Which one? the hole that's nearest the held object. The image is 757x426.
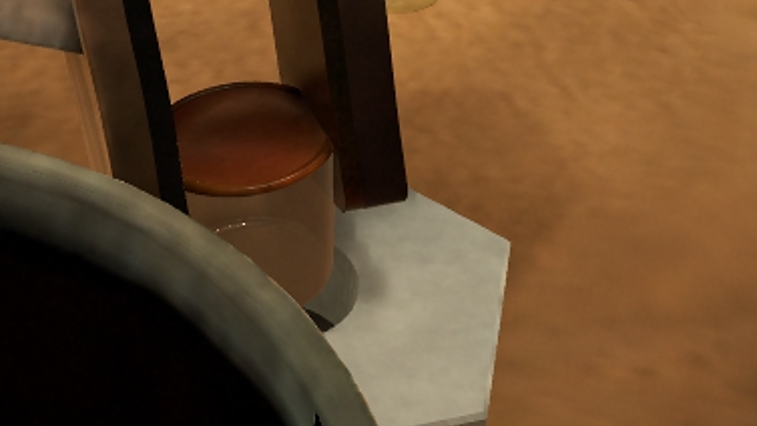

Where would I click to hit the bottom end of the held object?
(252, 271)
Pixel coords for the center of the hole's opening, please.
(270, 282)
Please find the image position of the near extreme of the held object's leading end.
(249, 325)
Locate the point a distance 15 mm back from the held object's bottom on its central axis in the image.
(242, 161)
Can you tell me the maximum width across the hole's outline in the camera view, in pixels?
177 px
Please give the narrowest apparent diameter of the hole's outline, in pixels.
115 px
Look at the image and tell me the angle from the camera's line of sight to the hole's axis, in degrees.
50 degrees
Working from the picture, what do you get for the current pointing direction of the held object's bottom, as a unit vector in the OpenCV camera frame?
[0.11, 0.83, 0.55]
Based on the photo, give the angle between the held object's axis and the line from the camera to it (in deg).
51 degrees
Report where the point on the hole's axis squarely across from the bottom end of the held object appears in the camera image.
(271, 266)
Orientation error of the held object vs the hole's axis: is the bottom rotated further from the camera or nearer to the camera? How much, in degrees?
nearer, 1 degree
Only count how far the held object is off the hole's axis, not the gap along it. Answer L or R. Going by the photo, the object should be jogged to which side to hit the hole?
R
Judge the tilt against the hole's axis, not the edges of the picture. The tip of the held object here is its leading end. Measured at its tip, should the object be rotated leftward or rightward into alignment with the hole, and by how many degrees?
Leftward, 6°
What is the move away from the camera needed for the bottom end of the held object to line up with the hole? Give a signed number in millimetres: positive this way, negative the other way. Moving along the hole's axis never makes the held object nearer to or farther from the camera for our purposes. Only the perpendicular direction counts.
0.9
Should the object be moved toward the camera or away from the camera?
away from the camera
